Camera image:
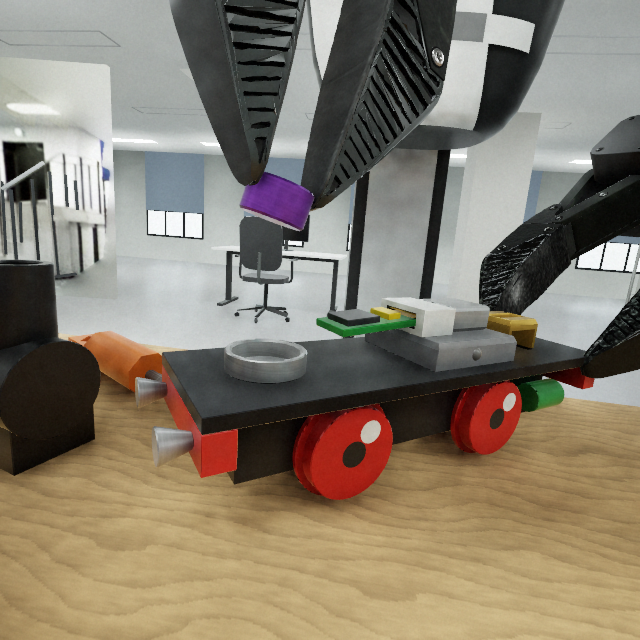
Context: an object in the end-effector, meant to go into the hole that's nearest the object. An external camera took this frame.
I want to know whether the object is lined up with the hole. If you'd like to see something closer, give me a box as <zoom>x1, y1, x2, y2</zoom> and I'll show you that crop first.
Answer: <zoom>170, 170, 410, 410</zoom>
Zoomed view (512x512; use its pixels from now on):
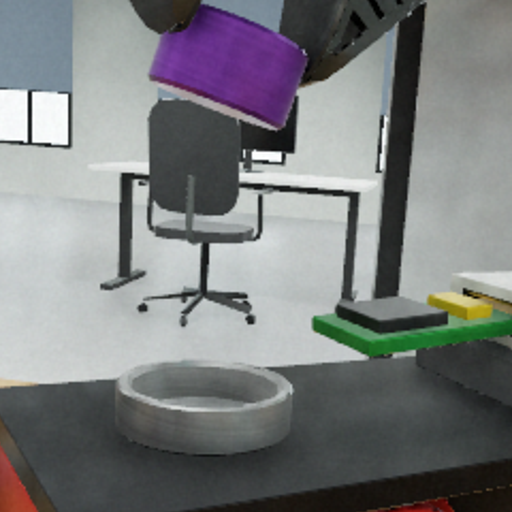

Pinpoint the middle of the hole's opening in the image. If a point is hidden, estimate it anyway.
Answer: (205, 382)

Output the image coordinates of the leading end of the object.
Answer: (215, 106)

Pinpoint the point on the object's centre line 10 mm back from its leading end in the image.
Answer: (241, 28)

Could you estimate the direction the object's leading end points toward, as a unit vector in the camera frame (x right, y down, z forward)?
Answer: [-0.34, 0.93, 0.13]

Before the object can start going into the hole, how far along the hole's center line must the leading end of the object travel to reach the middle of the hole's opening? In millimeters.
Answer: 35 mm

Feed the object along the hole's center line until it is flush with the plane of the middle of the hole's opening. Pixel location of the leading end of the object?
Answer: (203, 377)

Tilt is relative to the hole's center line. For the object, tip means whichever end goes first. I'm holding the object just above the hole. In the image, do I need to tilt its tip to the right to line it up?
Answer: Yes

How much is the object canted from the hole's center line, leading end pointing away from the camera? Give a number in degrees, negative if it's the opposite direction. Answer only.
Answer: -3

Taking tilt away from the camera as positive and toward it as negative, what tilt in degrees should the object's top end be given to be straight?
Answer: -3°
